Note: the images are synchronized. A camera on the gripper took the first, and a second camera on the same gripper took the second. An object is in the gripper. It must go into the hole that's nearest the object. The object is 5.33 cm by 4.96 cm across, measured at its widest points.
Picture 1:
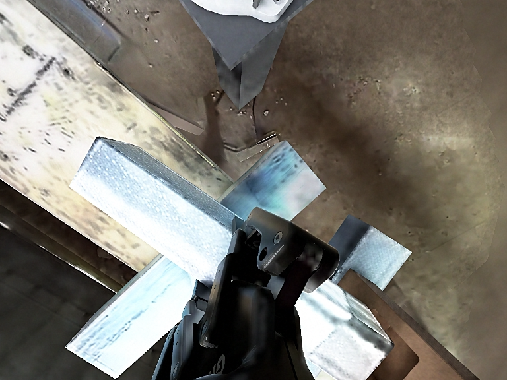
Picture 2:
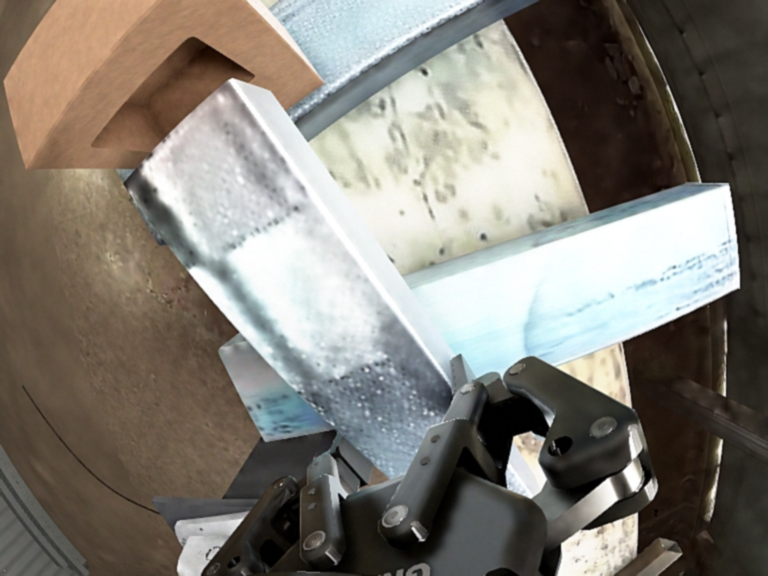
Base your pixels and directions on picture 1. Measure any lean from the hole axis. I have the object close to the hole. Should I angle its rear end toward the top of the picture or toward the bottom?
Bottom

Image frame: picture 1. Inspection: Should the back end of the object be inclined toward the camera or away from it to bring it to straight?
The back end should be inclined 11° toward the camera.

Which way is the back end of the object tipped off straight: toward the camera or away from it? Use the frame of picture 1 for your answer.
The back end is tipped away from the camera.

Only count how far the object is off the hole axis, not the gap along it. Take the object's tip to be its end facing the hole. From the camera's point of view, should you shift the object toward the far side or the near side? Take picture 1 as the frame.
The near side

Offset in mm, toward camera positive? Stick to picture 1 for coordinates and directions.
-4.5 mm
